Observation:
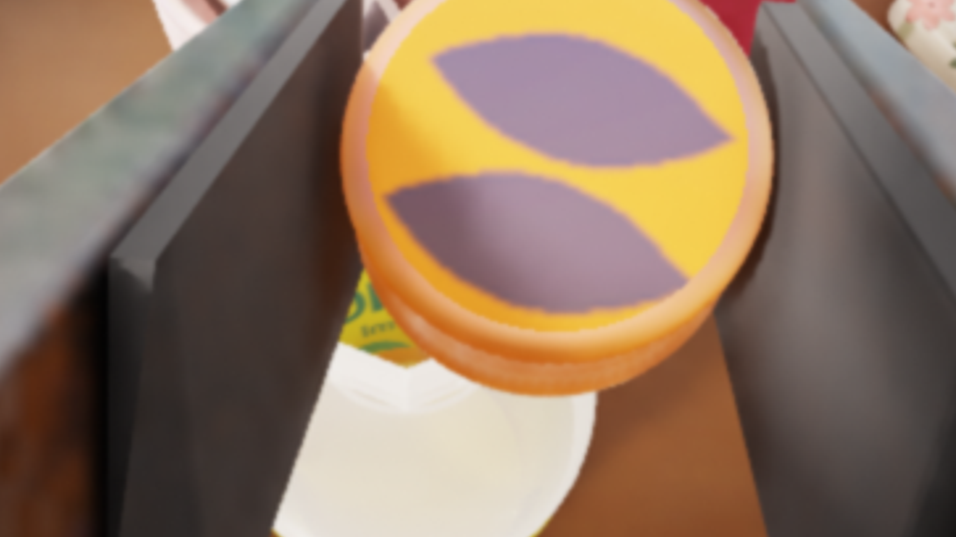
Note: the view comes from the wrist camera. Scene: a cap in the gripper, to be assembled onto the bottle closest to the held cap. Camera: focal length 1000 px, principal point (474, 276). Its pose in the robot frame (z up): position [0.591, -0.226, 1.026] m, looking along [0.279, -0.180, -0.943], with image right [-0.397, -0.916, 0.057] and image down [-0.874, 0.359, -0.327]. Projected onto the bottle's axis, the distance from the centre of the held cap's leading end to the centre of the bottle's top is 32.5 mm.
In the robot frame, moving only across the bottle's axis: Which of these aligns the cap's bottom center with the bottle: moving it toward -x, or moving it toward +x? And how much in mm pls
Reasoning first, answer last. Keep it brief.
Move to the right ≈ -13.4 mm, along [-0.51, -0.86, 0.00]
Move away from the viewer ≈ 4.1 mm, along [0.86, -0.51, 0.00]
x: -13.4 × -0.51 + 4.1 × 0.86 = 10.4 mm
So: 10.4 mm +x
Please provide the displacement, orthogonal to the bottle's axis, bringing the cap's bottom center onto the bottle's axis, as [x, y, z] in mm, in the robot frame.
[10.4, 9.5, 0.0]
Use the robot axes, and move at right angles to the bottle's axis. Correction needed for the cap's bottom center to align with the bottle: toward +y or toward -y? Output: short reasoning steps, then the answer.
Move to the right ≈ -13.4 mm, along [-0.51, -0.86, 0.00]
Move away from the viewer ≈ 4.1 mm, along [0.86, -0.51, 0.00]
y: -13.4 × -0.86 + 4.1 × -0.51 = 9.4 mm
So: +y
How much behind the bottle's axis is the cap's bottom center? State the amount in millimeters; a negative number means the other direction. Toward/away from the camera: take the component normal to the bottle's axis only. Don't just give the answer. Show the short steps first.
Bottom at (545, 209), bottle at (407, 267)
Gap along the axis ≈ 32.5 mm
Pushed straight on, it lands at (512, 314)
Its miss has a component of 32.0 px toward the viewer
Scale that way ≈ 7.79 px/mm
Offset = 32.0 / 7.79 = 4.1 mm
So: -4.1
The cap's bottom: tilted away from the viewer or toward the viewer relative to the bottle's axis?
Away
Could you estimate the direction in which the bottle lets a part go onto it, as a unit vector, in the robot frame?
[0.00, 0.00, -1.00]
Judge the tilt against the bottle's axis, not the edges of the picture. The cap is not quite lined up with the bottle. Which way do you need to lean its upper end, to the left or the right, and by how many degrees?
To the right, 4°
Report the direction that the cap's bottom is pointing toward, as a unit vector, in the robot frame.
[0.11, -0.15, -0.98]
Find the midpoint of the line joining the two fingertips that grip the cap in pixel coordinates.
(550, 140)
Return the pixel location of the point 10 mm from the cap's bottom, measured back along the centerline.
(550, 179)
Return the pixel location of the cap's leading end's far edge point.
(565, 33)
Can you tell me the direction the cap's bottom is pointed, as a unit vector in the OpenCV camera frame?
[0.03, 0.17, 0.98]
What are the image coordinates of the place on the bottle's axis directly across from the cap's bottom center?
(405, 148)
